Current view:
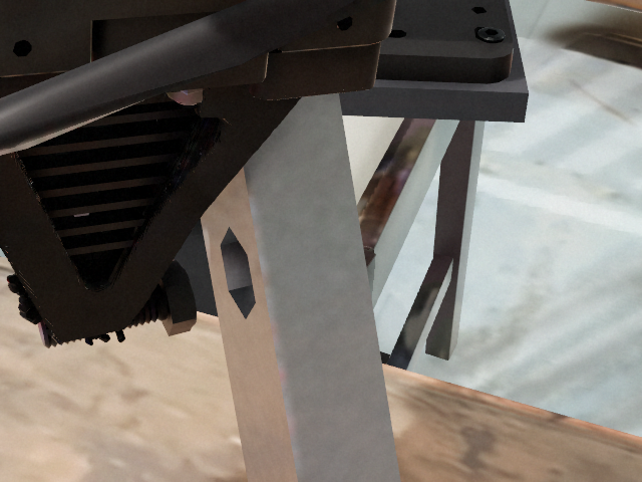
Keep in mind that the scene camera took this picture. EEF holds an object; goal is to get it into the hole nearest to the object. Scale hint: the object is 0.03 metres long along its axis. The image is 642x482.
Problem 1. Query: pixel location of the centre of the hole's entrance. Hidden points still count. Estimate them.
x=237, y=273

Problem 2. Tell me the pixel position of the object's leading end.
x=187, y=294

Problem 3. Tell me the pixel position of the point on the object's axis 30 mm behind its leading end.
x=41, y=330

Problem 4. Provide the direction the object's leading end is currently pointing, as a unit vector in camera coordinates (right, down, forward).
[0.92, -0.22, 0.31]

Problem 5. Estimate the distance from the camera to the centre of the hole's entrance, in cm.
28.5 cm

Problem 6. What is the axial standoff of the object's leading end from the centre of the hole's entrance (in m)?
0.0117 m

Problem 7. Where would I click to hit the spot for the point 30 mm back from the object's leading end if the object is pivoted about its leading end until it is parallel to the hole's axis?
x=42, y=329

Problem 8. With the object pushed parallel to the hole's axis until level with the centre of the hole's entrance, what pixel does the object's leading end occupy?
x=240, y=282

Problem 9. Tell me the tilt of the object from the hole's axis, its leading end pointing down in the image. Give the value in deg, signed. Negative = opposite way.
0

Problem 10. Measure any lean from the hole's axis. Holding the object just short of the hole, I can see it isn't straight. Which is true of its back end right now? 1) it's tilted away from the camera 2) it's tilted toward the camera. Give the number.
1

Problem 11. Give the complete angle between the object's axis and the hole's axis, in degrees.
2 degrees
